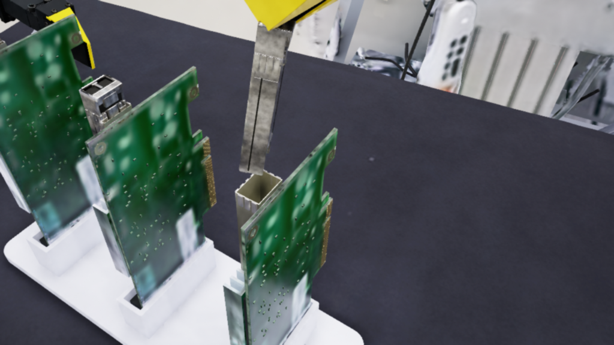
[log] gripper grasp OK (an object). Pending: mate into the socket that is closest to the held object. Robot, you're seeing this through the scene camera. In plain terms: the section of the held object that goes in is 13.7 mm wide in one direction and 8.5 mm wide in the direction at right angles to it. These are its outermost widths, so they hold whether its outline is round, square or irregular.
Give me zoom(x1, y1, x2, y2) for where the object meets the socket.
zoom(150, 50, 350, 250)
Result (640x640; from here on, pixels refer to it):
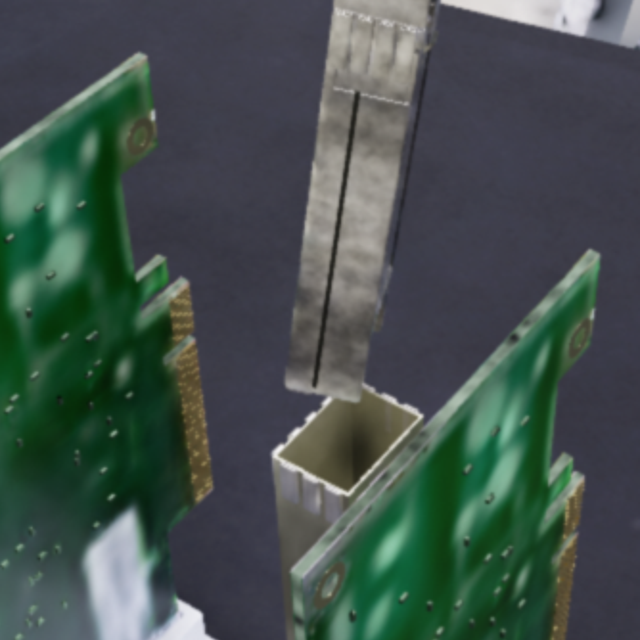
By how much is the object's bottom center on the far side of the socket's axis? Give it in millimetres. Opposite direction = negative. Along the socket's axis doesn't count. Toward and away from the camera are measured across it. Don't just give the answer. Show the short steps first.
Bottom at (333, 361), socket at (349, 436)
Gap along the axis ≈ 4.8 mm
Pushed straight in, it lands at (334, 391)
Its miss has a component of 45.4 px away from the camera
Scale that way ≈ 6.38 px/mm
Offset = 45.4 / 6.38 = 7.1 mm
Answer: 7.1
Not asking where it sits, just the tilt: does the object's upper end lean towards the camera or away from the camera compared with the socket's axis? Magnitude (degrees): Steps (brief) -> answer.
If it were straight, the object would be seen about 46° from end-on
It's seen about 49° from end-on
Its upper end leans 49 - 46 = 3° away from the camera, so its bottom points towards the camera
Answer: Away, 3 degrees
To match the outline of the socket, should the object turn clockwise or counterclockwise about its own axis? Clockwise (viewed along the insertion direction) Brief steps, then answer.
Across its bottom, its midline runs from (296, 353) to (370, 369)
Matched to the socket, that would run from (303, 344) to (363, 378)
So it's rolled about 24° counterclockwise
Answer: Clockwise
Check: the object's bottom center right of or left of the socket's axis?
Left
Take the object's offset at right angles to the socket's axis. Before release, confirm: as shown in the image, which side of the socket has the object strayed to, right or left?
Left
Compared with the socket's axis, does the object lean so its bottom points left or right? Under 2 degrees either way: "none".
Left
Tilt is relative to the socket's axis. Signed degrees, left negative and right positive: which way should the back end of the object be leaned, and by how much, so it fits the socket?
-8°
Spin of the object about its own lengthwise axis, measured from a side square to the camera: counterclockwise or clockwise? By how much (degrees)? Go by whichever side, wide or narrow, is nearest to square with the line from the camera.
Clockwise, 6 degrees
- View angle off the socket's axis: 43 degrees
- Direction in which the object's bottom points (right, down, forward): [-0.18, 0.73, 0.66]
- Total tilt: 9 degrees
